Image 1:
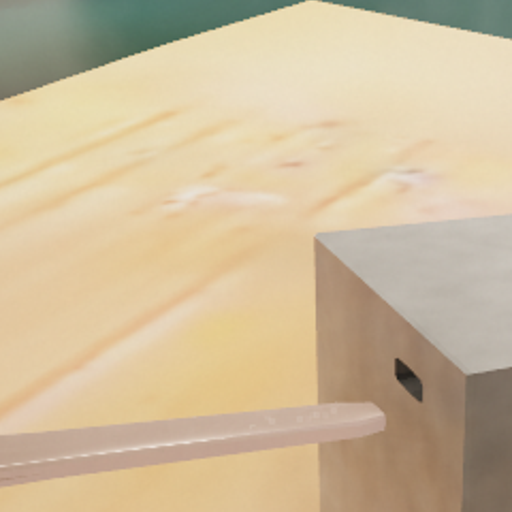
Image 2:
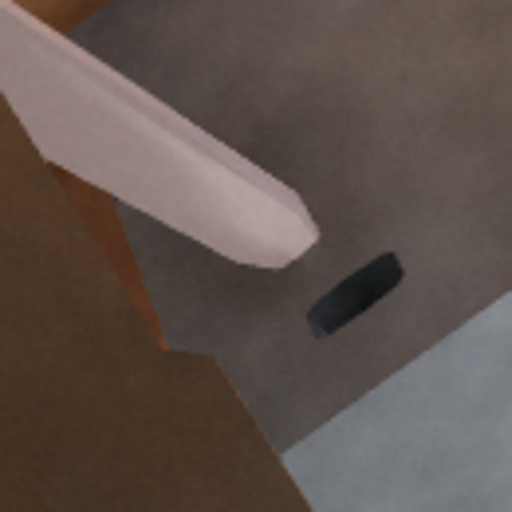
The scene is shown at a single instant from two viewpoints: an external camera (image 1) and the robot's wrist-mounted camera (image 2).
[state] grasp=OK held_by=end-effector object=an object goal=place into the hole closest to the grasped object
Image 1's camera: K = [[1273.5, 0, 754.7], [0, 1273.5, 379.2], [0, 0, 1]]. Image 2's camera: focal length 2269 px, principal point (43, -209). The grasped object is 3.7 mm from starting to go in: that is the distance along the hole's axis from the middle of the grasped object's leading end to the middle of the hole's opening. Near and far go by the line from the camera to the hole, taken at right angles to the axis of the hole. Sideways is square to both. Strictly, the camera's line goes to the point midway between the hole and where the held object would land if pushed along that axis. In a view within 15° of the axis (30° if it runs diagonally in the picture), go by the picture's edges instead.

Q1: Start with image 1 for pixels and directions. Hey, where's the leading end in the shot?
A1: (377, 416)

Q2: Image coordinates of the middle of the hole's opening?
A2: (408, 380)

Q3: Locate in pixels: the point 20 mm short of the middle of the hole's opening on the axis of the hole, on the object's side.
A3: (201, 415)

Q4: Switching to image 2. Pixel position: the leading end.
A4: (293, 243)

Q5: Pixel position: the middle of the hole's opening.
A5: (354, 295)

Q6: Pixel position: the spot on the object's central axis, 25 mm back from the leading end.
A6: (41, 90)

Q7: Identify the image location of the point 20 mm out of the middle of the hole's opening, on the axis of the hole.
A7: (163, 147)

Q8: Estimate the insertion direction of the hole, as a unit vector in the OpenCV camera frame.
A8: [0.61, 0.54, 0.58]

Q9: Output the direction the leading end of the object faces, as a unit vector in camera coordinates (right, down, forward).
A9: [0.61, 0.46, 0.65]

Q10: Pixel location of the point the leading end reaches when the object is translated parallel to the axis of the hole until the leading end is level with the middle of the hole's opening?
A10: (325, 268)

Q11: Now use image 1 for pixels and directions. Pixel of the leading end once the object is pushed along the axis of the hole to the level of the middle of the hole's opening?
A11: (412, 409)

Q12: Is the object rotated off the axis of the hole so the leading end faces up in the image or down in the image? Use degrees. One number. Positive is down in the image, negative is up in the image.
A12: +3.9

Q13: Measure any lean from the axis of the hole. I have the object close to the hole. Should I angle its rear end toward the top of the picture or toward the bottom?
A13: Bottom

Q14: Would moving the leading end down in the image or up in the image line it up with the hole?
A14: Up

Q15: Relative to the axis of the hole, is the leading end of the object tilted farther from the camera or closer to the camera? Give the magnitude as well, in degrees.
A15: Farther, 4.6°

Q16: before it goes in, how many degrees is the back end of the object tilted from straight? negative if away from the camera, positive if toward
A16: +4.6°

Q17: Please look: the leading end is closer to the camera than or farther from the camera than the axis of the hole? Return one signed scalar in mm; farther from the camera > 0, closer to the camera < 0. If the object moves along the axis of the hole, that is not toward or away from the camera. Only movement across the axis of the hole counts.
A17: +0.6
